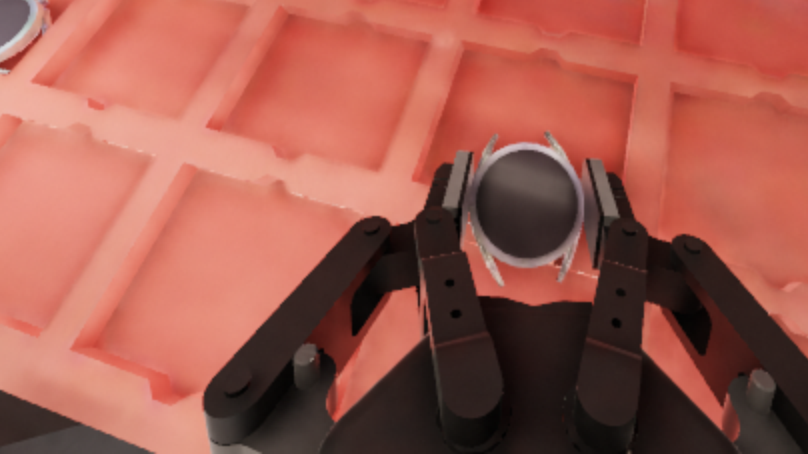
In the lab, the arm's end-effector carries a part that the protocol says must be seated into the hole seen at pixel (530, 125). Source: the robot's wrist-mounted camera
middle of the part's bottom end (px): [525, 203]
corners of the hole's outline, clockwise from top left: [463, 32], [640, 67], [617, 246], [406, 190]
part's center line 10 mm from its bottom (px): [526, 201]
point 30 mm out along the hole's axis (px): [528, 101]
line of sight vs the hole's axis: 18 deg
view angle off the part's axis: 6 deg

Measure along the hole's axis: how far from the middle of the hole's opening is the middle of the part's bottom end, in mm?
Can't tell exactly from this far: about 0 to 10 mm. A closer look would settle it.
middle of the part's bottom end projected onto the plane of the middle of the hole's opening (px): [525, 206]
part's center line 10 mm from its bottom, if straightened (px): [524, 199]

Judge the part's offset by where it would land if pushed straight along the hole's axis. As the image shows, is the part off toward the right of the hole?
No

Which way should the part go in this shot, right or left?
It should go right.

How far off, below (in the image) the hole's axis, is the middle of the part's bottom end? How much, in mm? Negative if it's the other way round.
35.1

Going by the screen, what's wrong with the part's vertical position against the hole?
It's low
